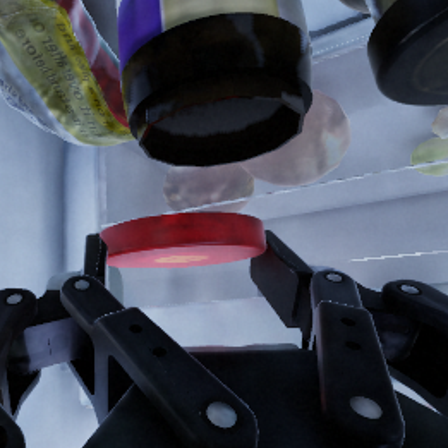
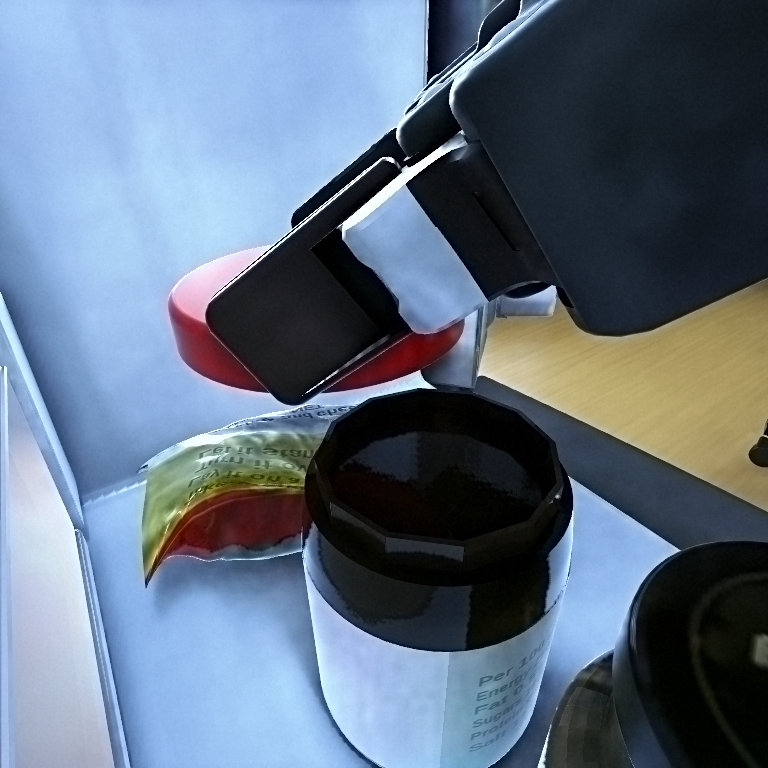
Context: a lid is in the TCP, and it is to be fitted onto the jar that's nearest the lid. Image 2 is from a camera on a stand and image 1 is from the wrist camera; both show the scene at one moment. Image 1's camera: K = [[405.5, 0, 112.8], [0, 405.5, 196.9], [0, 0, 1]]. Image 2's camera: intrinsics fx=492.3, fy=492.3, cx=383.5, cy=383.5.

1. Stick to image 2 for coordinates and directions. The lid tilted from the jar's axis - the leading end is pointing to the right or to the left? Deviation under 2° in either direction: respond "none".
none
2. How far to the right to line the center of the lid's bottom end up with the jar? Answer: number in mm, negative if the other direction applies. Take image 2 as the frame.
+26
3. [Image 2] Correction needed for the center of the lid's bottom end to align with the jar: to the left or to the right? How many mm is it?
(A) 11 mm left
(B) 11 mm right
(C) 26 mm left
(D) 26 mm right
D
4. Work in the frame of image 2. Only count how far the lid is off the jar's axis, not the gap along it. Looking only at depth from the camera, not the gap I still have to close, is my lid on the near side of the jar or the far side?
It's on the far side.
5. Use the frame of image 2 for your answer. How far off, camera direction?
13 mm too far from the camera.
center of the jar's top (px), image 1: [218, 138]
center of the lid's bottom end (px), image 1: [178, 231]
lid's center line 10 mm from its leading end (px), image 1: [180, 256]
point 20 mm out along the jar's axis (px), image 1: [225, 191]
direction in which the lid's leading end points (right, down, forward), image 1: [-0.04, -0.96, 0.28]
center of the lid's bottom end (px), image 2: [323, 321]
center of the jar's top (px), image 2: [436, 450]
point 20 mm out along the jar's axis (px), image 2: [440, 377]
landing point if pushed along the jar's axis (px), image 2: [332, 421]
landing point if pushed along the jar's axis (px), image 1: [173, 166]
